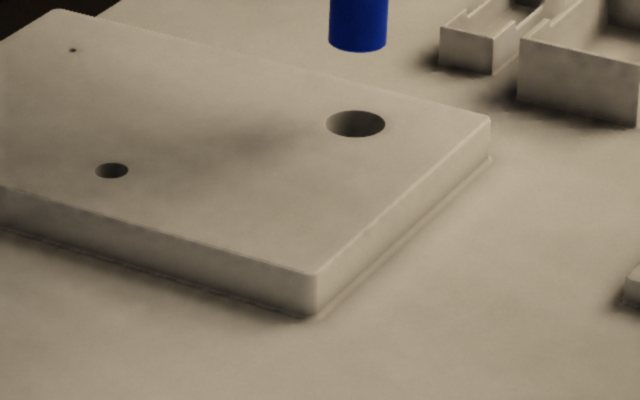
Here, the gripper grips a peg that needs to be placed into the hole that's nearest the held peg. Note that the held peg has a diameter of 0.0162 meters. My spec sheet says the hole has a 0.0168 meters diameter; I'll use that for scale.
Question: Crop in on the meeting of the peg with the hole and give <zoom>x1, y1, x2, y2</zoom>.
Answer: <zoom>270, 0, 470, 200</zoom>
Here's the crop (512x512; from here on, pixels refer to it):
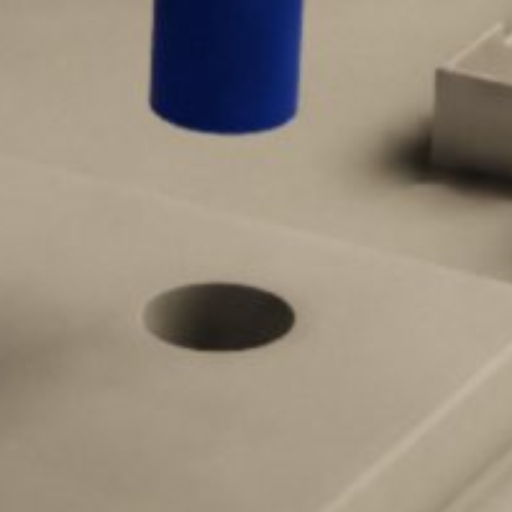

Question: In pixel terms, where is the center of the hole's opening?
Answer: (217, 316)

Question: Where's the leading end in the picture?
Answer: (223, 109)

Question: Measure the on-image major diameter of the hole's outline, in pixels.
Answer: 152

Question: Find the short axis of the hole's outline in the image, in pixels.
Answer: 68

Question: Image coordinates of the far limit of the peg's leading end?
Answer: (223, 83)

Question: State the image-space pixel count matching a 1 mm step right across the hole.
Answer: 9.1

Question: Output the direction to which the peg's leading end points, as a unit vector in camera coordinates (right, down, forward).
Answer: [-0.04, 0.91, 0.42]

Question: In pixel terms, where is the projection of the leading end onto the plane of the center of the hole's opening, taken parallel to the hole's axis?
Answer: (219, 305)

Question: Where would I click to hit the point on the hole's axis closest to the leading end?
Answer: (221, 119)

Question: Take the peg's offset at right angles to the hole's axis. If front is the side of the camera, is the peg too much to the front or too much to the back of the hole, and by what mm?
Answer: Too much to the back, 2.6 mm.

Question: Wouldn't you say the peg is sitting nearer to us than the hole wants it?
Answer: No

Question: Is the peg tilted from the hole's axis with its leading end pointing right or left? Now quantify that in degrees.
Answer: 2° left

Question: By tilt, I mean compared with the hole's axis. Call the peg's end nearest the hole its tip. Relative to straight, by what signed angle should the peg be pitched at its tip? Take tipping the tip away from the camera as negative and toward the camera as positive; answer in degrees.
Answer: -4°
